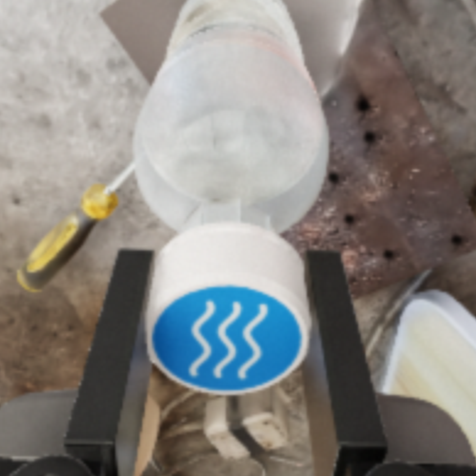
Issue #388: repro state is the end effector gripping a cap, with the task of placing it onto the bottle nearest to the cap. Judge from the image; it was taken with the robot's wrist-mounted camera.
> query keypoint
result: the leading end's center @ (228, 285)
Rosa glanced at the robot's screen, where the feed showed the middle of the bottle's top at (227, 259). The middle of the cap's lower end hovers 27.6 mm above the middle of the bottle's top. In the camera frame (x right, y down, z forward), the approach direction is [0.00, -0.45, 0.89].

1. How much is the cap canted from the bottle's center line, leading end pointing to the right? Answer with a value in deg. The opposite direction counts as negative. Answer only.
0

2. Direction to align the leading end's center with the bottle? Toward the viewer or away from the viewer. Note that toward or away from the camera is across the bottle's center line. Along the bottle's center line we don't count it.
Away

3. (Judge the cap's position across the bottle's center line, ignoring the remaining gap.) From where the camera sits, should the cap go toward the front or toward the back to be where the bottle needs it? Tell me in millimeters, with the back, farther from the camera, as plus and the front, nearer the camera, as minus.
+16.9 mm

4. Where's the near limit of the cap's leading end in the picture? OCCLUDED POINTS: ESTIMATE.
(229, 221)

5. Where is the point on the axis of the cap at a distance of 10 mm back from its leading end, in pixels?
(227, 324)

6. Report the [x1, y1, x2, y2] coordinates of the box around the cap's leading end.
[150, 222, 306, 340]

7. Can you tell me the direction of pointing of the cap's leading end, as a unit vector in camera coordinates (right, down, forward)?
[0.00, -0.46, 0.89]

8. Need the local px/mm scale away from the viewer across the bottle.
3.0

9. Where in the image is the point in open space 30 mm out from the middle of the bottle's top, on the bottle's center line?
(225, 353)

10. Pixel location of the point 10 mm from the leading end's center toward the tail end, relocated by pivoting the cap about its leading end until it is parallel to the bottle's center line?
(228, 324)

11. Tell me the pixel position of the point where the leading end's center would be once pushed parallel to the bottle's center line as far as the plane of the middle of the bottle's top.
(229, 206)
